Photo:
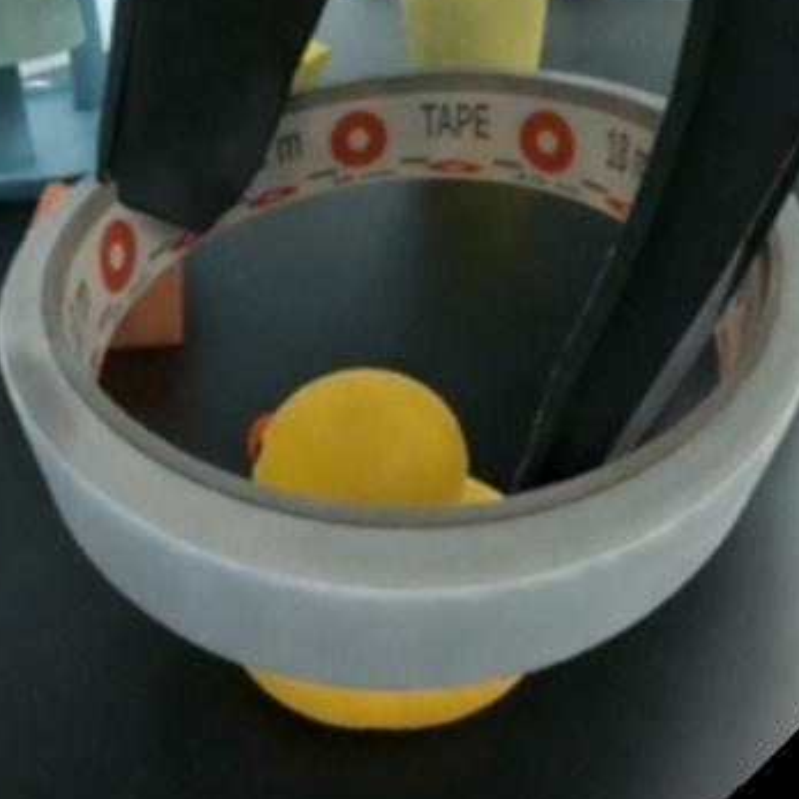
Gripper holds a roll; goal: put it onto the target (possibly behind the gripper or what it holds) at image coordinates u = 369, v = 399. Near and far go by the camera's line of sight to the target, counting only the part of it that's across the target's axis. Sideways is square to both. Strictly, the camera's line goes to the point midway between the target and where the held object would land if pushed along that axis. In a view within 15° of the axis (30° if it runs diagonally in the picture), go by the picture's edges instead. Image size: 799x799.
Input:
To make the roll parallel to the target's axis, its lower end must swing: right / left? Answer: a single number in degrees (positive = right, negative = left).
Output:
-4
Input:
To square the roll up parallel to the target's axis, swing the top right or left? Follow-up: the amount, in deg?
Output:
4° right
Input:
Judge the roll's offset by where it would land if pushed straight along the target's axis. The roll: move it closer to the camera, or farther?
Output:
Closer
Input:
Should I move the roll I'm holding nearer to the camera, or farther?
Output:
I should move it nearer.
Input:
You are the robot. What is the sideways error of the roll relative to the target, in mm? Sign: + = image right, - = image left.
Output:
+4 mm
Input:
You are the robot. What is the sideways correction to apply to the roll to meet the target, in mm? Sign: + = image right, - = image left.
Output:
-4 mm
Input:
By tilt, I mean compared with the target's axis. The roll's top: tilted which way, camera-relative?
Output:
Toward the camera.
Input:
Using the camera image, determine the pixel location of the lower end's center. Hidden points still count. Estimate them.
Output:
[410, 329]
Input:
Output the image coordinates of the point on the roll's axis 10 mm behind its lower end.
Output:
[412, 260]
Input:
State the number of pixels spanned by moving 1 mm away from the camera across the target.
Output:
5.4
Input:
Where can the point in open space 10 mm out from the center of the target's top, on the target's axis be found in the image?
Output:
[376, 332]
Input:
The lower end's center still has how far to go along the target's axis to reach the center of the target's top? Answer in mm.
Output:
7 mm
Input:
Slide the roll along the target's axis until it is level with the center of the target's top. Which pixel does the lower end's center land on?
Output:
[405, 372]
